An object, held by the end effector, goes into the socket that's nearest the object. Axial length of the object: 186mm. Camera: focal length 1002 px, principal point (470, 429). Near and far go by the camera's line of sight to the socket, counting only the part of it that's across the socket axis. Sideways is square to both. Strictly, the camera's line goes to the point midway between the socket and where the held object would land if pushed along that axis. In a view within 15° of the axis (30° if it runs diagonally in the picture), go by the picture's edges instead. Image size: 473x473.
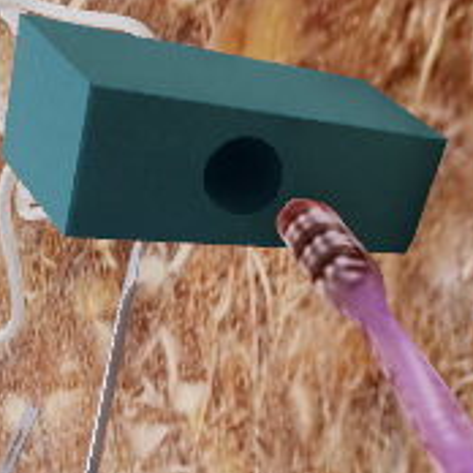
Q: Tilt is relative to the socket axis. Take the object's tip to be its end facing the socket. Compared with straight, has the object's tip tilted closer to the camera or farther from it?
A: Farther from the camera.
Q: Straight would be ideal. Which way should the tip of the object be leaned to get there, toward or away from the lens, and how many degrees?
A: Toward the lens, 2.8°
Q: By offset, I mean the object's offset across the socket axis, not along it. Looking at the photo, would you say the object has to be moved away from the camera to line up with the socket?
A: No
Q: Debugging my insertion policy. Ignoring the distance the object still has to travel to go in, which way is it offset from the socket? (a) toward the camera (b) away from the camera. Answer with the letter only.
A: b
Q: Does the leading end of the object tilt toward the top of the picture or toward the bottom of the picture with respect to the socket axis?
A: Up
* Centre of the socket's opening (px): (244, 177)
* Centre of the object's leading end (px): (300, 211)
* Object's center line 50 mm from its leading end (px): (398, 360)
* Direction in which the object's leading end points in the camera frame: [-0.46, -0.66, 0.60]
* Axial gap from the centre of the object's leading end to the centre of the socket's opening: 17 mm
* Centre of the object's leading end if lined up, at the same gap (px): (281, 212)
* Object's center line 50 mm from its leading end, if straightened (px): (437, 335)
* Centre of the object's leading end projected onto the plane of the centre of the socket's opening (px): (262, 178)
